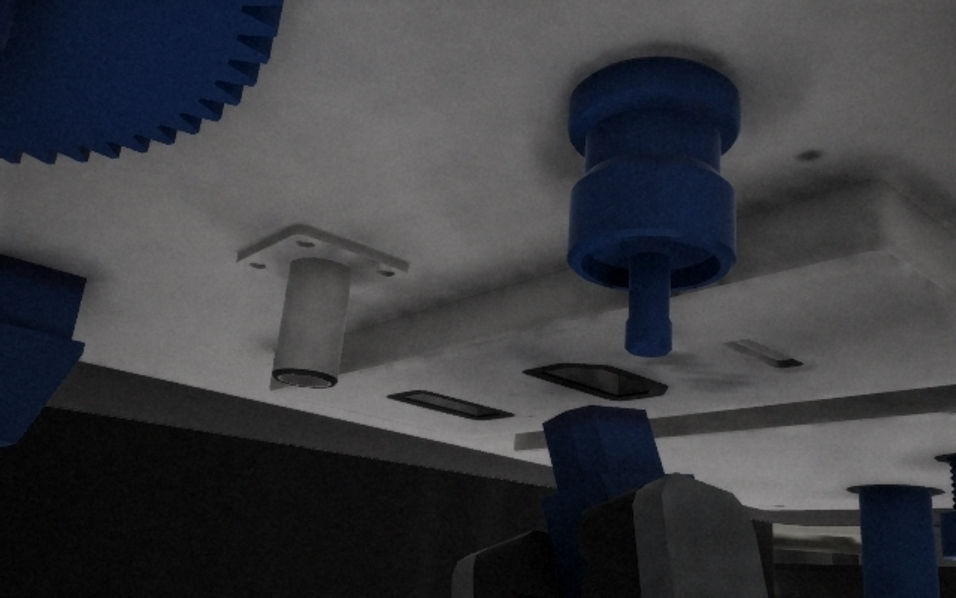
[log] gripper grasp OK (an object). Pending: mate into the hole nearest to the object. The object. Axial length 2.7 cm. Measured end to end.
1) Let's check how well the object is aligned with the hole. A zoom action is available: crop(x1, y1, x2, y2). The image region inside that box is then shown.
crop(490, 310, 690, 510)
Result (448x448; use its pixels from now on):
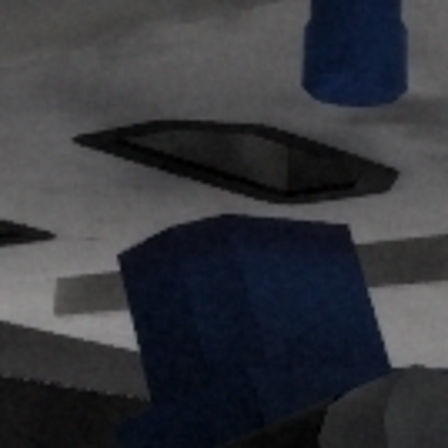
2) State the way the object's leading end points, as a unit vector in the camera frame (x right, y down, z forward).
[-0.20, -0.89, 0.42]
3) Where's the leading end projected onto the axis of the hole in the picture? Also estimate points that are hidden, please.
(249, 238)
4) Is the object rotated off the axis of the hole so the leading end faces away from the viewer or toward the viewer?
Away
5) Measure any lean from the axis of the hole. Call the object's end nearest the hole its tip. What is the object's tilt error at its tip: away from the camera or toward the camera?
The tip is off by 4° away from the camera.
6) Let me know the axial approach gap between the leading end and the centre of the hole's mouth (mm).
5.3 mm
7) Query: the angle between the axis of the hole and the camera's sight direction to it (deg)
76°
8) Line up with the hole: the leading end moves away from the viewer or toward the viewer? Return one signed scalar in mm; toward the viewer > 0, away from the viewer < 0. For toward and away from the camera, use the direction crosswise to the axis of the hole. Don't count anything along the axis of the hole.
0.5
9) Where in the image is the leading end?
(246, 239)
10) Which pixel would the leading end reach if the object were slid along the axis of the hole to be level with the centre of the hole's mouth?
(249, 164)
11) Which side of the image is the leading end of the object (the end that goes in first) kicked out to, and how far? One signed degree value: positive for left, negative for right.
17°
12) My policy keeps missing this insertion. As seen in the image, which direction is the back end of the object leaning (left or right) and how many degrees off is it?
Right, 17 degrees
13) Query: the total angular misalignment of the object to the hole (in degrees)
17°
